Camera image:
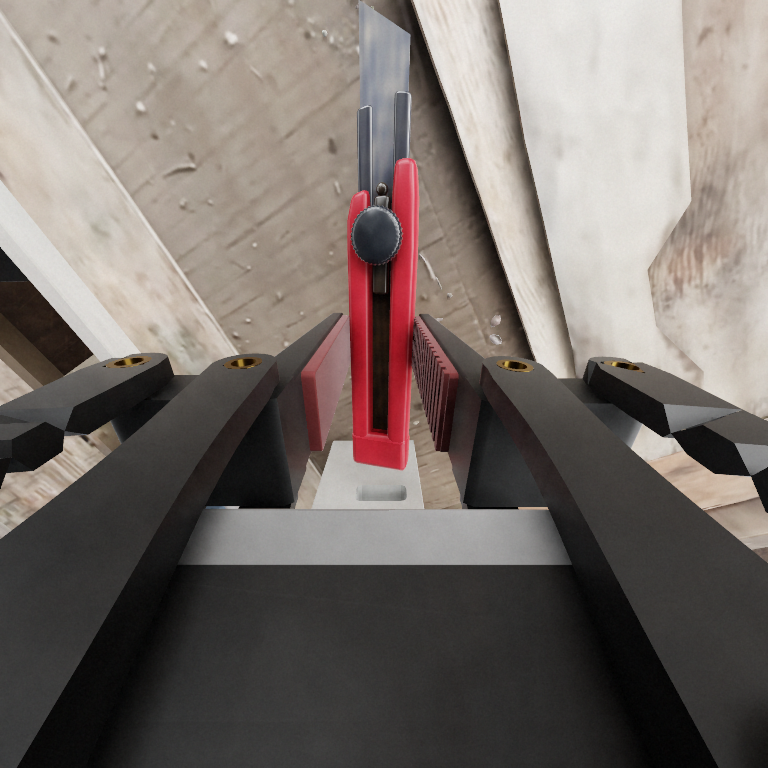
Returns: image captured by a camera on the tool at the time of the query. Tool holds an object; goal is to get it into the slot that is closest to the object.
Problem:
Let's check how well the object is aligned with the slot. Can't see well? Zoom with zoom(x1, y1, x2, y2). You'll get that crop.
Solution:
zoom(250, 210, 600, 560)
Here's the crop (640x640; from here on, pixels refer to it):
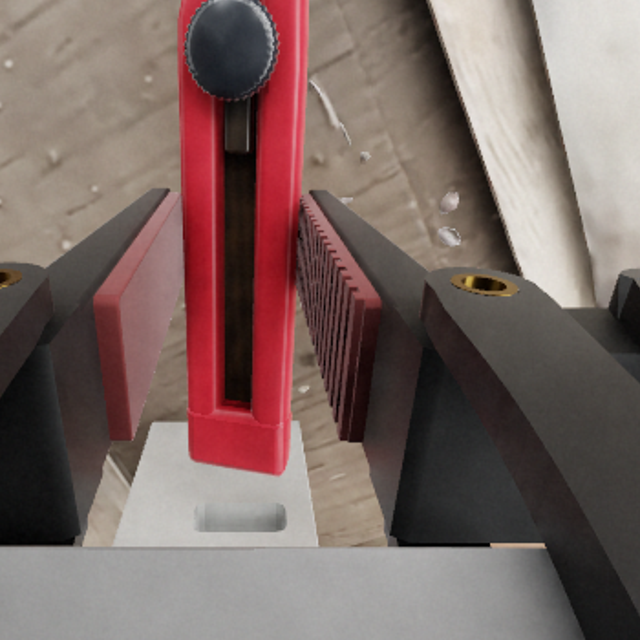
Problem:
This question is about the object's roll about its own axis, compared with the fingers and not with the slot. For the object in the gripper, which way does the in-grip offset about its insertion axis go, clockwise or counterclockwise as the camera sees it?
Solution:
clockwise
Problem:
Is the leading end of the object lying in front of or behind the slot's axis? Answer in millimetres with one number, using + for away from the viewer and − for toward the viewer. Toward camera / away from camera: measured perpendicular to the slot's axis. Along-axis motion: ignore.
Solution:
-4.8
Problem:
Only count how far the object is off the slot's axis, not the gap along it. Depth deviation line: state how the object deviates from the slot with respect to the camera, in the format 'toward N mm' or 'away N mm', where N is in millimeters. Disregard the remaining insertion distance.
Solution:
toward 4.8 mm
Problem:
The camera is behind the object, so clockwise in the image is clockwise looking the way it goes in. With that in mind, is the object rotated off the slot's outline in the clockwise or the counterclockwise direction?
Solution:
It's rotated off in the clockwise direction.
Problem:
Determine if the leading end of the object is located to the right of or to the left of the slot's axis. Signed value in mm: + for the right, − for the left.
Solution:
0.2
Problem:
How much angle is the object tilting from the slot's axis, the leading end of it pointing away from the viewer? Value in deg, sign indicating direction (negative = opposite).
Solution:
-2
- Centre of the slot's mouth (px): [239, 516]
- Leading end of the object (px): [238, 461]
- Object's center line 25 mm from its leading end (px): [239, 386]
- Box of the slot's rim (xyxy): [190, 502, 287, 532]
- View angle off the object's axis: 54°
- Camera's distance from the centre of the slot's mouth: 17.4 cm
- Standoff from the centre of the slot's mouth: 25.6 mm
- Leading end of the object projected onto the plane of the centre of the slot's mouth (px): [240, 528]
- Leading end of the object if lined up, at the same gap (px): [237, 451]
